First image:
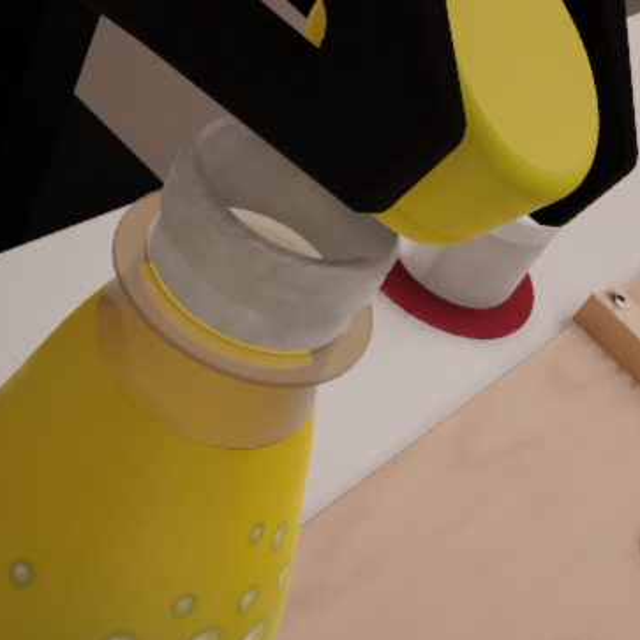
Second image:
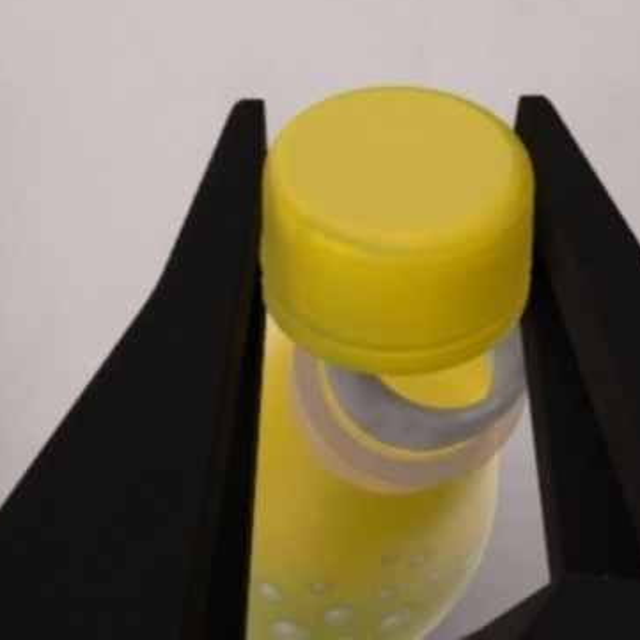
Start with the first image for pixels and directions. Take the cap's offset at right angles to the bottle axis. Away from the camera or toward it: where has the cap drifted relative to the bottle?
Away from it
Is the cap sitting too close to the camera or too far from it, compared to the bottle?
Too far
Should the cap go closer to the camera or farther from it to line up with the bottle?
Closer
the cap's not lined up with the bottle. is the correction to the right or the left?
to the left
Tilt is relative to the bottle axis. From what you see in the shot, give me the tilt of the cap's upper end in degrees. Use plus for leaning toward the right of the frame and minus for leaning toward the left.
26°
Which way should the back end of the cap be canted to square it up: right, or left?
It should be canted left.
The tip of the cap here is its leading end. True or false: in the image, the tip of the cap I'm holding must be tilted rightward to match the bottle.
True
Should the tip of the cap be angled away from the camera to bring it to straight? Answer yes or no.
no
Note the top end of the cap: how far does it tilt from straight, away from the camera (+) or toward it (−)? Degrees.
-12°
